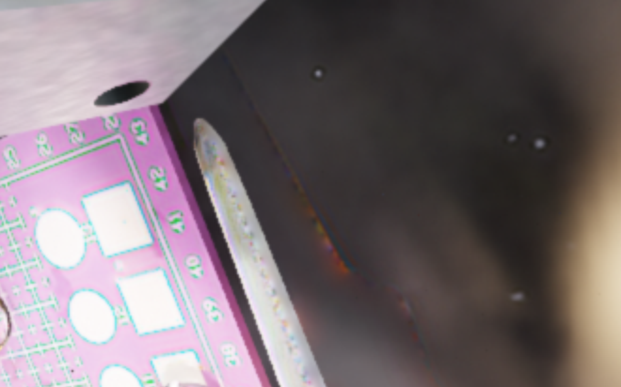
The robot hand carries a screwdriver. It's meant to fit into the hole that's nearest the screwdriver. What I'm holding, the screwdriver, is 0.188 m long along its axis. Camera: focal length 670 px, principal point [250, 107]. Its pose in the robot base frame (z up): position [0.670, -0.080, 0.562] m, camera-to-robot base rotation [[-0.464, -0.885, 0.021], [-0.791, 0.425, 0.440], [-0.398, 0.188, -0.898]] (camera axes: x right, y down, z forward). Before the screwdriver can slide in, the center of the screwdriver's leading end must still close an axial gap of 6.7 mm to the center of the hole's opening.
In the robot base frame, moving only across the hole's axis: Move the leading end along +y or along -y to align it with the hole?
+y
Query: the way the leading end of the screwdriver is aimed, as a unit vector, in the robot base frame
[0.92, 0.09, -0.37]
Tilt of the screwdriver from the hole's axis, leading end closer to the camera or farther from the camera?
Farther
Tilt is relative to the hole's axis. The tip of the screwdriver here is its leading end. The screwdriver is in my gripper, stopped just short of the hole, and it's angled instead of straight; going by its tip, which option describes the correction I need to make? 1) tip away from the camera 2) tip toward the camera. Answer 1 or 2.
2
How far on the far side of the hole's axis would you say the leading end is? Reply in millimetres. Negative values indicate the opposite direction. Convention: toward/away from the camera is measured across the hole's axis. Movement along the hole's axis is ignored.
-1
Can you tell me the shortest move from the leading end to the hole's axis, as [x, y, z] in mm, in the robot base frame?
[0.8, 7.0, 3.6]
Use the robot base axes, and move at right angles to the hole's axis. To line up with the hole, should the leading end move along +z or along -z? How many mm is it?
+z, 4 mm
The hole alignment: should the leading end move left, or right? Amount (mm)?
Left, 8 mm
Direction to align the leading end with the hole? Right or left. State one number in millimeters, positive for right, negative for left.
-8
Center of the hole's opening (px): [121, 94]
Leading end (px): [198, 119]
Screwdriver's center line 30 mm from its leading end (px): [288, 359]
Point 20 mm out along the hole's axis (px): [176, 244]
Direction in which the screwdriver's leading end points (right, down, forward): [-0.35, -0.85, 0.39]
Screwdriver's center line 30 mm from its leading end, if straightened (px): [290, 356]
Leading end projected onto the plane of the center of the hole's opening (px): [180, 70]
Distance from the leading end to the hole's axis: 8 mm
